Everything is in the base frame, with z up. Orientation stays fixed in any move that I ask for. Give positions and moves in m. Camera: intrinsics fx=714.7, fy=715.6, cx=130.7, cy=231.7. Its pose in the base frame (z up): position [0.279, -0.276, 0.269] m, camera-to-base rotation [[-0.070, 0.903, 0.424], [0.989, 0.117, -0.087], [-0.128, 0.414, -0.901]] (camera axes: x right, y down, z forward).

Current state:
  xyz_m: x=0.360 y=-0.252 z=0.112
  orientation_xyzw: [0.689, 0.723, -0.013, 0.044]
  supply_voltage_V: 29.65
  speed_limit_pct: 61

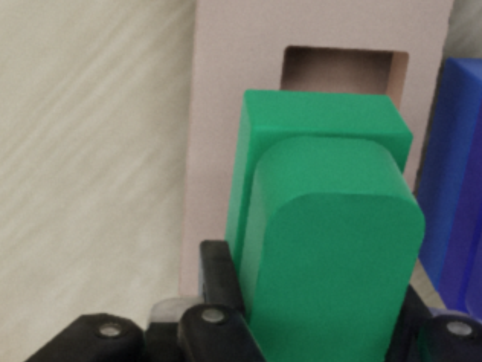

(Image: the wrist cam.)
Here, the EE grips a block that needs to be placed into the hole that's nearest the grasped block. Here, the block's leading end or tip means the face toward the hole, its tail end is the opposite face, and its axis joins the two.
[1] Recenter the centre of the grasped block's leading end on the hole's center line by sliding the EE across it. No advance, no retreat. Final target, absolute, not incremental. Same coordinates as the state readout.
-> x=0.359 y=-0.239 z=0.112
